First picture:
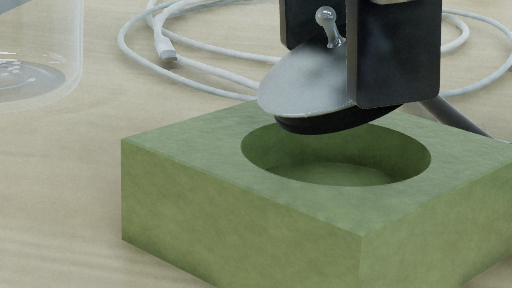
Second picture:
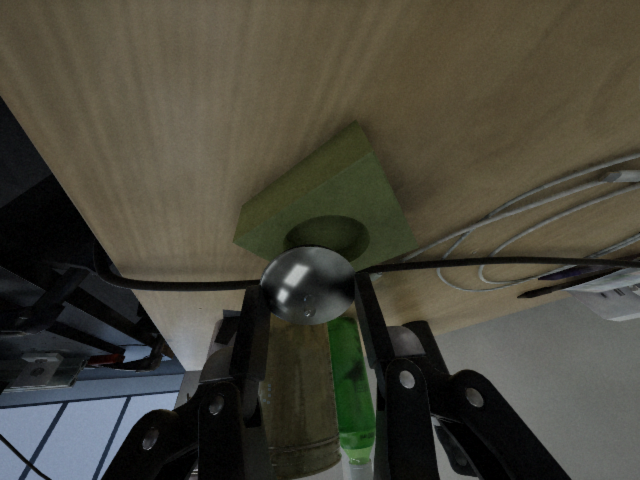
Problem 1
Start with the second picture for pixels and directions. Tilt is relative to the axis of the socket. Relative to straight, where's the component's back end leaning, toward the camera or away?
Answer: It's leaning toward the camera.
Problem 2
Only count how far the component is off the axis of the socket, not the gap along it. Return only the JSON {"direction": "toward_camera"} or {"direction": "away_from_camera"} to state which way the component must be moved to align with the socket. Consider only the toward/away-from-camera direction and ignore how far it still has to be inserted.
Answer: {"direction": "away_from_camera"}
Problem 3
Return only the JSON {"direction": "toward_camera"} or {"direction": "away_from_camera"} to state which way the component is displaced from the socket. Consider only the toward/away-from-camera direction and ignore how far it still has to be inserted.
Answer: {"direction": "toward_camera"}
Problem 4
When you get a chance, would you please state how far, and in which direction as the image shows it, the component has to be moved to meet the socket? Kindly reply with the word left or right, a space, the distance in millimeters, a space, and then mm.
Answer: right 12.3 mm
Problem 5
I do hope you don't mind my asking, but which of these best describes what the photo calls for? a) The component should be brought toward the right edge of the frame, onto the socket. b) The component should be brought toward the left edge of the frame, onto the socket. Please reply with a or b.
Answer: a
